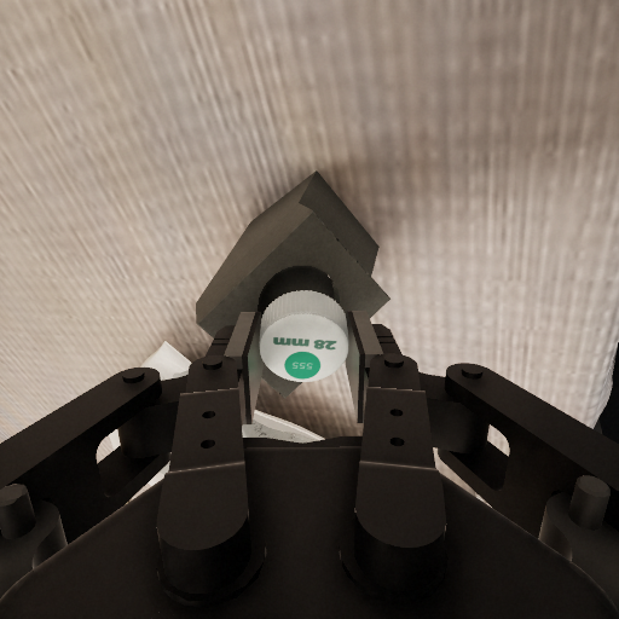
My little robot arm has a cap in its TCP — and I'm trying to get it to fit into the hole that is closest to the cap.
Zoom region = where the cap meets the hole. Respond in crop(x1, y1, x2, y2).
crop(210, 190, 400, 380)
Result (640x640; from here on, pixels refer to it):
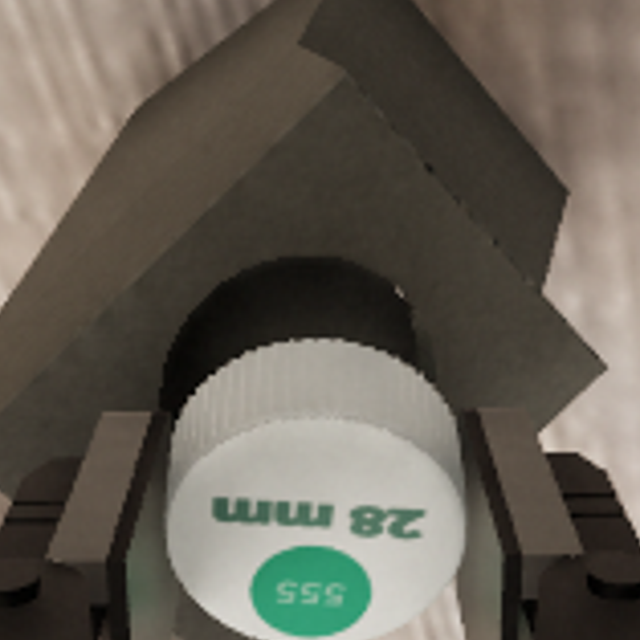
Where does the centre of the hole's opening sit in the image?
[301, 393]
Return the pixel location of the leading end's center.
[316, 461]
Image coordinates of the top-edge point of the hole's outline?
[300, 255]
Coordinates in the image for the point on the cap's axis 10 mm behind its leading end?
[316, 519]
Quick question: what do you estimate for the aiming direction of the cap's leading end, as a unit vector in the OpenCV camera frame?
[-0.02, -0.56, 0.83]
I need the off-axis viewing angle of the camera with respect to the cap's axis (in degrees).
36
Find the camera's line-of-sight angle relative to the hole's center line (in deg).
23
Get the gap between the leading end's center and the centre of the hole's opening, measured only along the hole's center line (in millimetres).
15.2
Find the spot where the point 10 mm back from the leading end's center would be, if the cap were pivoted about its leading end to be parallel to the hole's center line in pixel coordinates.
[338, 497]
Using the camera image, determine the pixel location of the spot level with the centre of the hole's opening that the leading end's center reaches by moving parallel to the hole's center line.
[286, 413]
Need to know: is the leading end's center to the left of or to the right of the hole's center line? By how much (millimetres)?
1.8 mm left
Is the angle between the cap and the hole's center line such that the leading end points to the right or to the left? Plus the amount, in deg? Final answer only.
12 degrees right
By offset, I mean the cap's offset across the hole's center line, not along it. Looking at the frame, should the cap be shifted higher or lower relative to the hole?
Higher
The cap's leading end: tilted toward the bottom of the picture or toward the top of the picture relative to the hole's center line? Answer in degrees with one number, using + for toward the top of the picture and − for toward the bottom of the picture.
14
